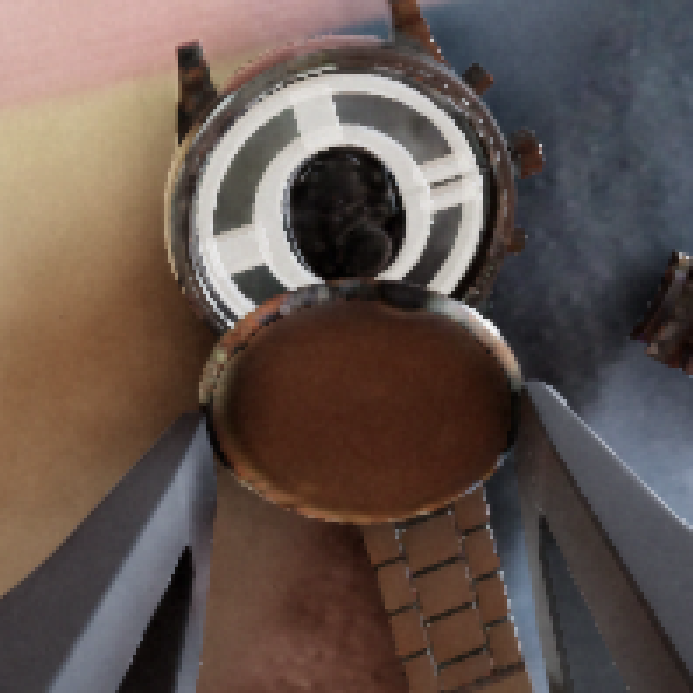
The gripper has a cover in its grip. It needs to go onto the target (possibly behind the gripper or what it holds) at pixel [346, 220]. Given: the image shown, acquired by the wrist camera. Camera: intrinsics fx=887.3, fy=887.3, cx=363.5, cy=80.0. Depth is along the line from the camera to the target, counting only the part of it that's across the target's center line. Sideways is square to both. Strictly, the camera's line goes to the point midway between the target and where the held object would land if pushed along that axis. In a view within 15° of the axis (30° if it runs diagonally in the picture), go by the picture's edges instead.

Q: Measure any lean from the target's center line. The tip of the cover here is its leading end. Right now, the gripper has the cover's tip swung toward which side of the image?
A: Right

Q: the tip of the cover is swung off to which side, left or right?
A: right

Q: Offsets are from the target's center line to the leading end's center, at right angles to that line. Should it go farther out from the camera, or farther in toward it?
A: Farther in toward the camera, 19.9 mm.

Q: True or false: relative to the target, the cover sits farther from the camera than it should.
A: True

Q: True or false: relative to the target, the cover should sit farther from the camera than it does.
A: False

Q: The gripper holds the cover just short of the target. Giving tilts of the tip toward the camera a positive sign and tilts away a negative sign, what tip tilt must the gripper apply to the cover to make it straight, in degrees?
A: -7°

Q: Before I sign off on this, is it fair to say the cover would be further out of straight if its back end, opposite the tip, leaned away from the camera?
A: Yes
